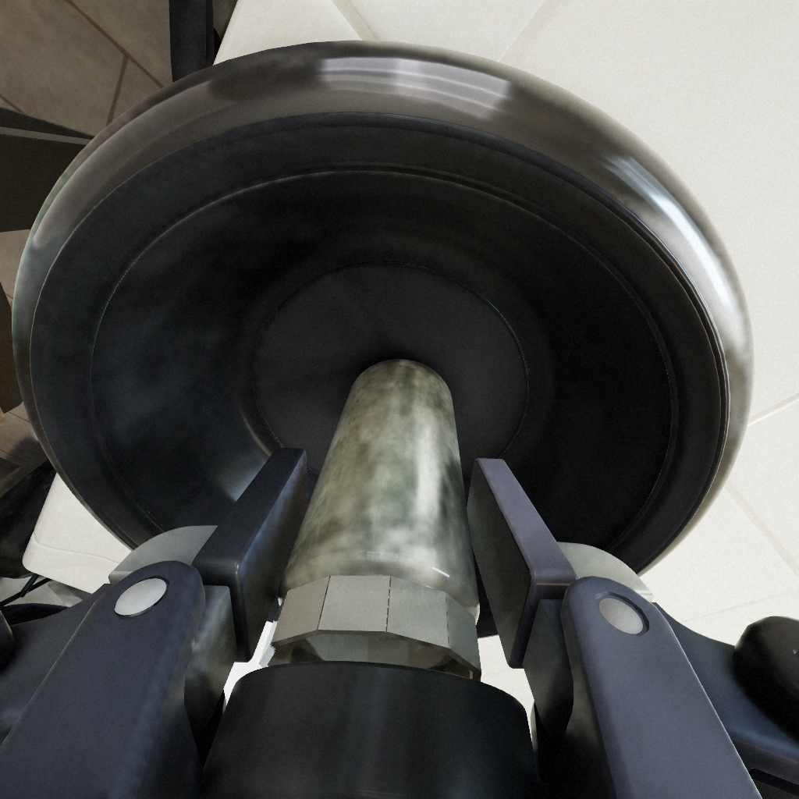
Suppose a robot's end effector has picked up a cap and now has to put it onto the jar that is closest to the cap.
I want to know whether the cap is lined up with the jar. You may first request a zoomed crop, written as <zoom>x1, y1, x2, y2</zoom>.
<zoom>110, 399, 510, 799</zoom>
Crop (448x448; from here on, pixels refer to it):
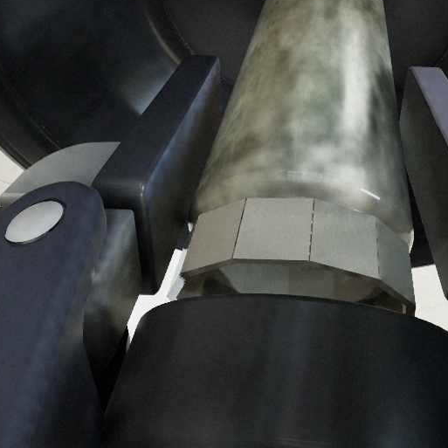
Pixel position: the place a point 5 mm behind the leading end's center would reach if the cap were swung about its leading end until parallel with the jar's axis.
(296, 397)
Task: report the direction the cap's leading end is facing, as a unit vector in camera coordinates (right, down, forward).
[0.06, -0.59, 0.81]
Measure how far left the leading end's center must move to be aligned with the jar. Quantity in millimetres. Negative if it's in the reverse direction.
2
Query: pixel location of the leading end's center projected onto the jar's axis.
(287, 350)
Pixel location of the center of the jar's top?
(291, 313)
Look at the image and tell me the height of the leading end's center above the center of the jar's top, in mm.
4 mm
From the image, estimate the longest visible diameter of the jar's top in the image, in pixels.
247 px
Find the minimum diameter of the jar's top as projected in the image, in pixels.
90 px
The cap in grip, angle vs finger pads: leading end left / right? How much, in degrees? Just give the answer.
Right, 3.2°
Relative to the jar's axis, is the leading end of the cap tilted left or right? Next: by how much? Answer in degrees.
Left, 0.4°
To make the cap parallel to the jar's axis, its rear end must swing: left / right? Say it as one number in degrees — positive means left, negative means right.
0.4
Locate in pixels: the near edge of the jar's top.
(295, 259)
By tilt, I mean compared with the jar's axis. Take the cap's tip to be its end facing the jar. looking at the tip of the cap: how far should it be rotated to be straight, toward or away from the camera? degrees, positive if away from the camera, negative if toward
+2.8°
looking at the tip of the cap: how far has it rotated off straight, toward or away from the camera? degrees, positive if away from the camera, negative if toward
-2.8°
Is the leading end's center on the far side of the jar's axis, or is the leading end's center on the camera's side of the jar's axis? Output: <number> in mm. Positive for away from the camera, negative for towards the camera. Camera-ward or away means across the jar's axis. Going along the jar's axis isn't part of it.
-3
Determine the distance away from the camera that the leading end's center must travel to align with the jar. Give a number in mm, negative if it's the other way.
3
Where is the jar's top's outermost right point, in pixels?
(415, 326)
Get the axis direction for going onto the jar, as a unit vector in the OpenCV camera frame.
[0.06, -0.55, 0.84]
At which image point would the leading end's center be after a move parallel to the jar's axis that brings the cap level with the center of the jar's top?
(303, 307)
